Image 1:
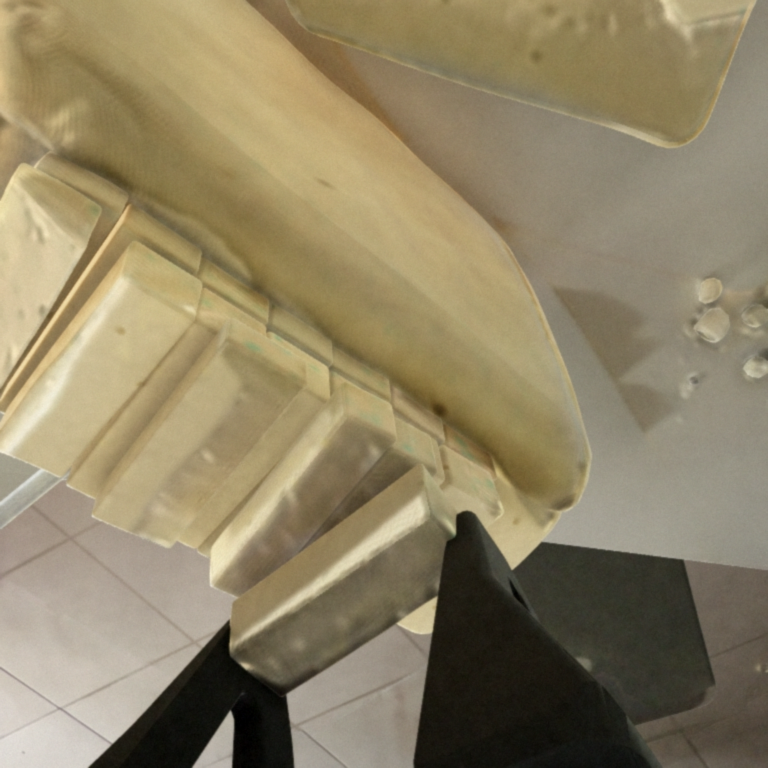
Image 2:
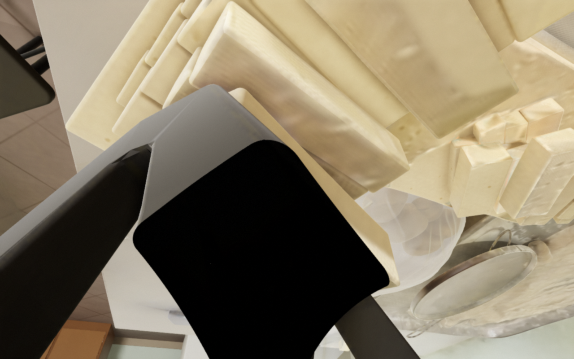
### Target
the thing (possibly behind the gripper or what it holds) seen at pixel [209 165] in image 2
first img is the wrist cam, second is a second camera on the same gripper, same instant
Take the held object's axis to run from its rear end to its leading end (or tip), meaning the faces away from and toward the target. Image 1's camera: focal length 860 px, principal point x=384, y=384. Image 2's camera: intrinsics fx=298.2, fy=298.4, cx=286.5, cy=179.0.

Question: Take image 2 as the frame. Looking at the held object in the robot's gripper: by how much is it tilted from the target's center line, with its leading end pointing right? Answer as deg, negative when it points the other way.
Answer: 1
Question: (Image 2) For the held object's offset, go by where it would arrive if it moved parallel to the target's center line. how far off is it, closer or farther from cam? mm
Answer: closer, 15.8 mm
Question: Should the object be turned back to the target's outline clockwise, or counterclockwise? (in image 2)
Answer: counterclockwise
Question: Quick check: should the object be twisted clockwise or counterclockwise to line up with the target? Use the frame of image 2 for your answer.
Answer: counterclockwise
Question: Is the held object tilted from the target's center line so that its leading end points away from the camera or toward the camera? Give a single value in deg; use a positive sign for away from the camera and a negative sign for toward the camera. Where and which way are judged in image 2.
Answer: 0
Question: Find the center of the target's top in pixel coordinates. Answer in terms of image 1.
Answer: x=404, y=563
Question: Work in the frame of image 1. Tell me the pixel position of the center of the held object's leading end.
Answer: x=345, y=562
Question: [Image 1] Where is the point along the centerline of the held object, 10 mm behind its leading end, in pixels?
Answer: x=347, y=604
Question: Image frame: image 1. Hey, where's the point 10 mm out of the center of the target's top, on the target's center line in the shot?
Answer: x=409, y=598
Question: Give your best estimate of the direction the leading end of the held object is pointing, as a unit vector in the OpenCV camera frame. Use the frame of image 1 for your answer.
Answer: [-0.07, -0.58, 0.81]
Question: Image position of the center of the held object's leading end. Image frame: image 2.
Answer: x=292, y=188
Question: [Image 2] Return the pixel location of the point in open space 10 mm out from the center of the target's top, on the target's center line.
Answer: x=202, y=193
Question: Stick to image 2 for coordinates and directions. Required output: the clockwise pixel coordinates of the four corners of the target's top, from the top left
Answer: x=137, y=92, x=291, y=192, x=257, y=214, x=108, y=133
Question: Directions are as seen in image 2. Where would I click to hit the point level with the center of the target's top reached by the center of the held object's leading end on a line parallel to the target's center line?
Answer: x=291, y=130
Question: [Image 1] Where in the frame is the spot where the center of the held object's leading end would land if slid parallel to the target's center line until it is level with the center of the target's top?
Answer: x=340, y=494
